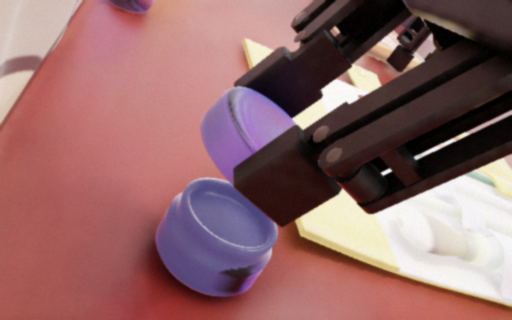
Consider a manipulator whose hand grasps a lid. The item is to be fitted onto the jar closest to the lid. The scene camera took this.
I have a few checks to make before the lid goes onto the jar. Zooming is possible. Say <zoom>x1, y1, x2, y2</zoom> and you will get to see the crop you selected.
<zoom>130, 70, 380, 320</zoom>
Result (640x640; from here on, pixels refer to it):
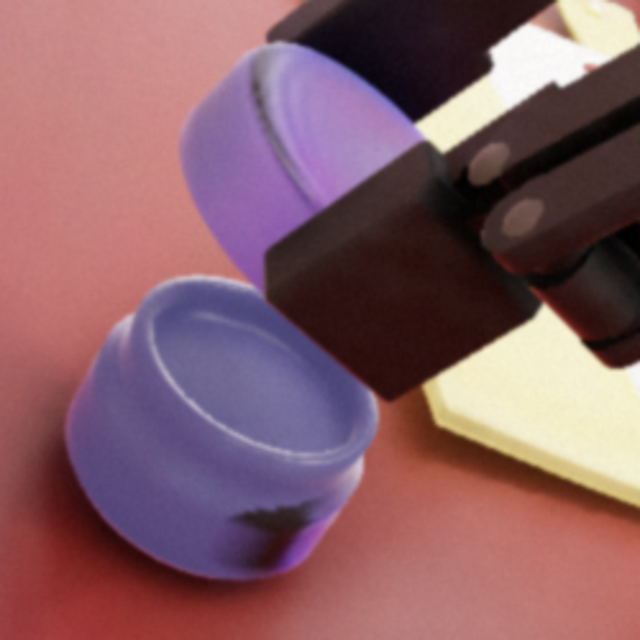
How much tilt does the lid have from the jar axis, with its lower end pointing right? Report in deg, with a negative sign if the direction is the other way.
-15
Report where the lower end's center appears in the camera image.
(307, 224)
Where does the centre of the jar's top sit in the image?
(260, 364)
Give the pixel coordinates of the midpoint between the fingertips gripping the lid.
(330, 193)
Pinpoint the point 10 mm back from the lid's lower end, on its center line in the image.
(369, 166)
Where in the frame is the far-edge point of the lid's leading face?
(344, 166)
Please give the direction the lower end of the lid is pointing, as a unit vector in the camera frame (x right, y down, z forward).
[-0.66, 0.61, 0.45]
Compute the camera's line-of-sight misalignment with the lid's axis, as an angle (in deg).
63 degrees
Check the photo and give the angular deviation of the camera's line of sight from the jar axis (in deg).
56 degrees
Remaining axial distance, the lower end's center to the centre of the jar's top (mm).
19.4 mm
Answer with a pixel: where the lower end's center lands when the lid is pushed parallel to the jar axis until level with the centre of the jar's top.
(232, 352)
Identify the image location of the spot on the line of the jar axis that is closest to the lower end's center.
(338, 237)
